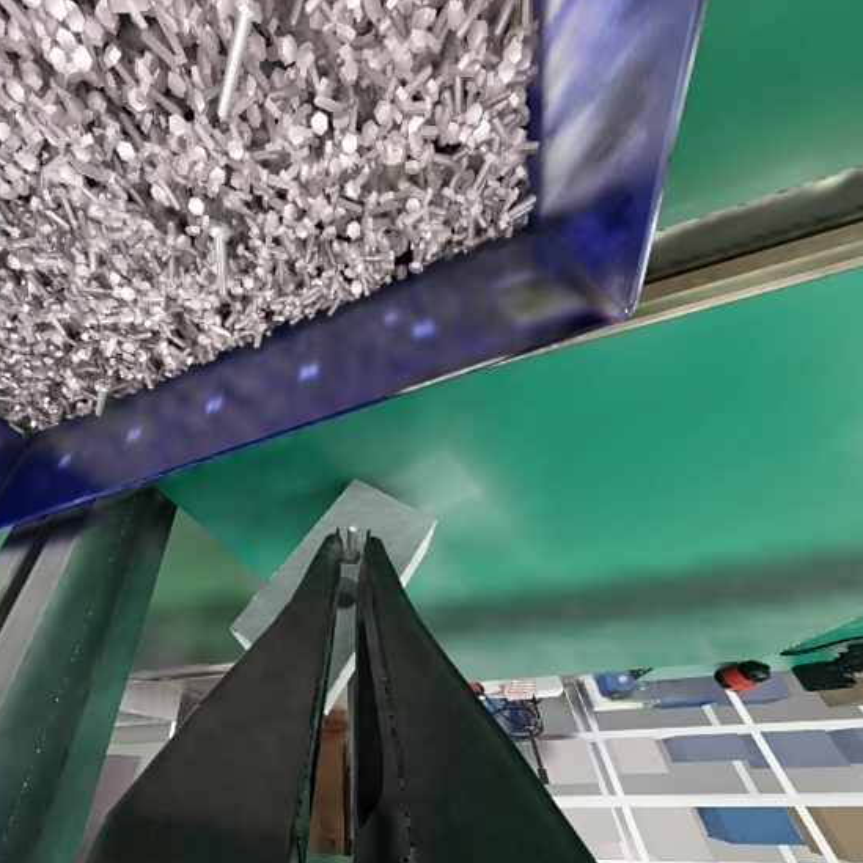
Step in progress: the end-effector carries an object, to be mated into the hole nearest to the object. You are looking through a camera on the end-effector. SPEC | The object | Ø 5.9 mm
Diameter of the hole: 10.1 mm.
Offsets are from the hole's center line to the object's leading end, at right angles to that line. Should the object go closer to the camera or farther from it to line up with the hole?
Closer
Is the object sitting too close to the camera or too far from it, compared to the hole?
Too far
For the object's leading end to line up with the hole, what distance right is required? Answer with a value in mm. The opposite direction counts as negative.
-2.4
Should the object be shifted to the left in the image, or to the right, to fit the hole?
It should be shifted to the left.
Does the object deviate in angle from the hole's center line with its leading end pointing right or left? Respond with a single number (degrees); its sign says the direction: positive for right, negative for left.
-1
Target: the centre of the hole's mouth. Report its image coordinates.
x=342, y=592
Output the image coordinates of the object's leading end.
x=350, y=559
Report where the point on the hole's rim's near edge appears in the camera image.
x=342, y=607
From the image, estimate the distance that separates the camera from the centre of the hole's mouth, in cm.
13.4 cm
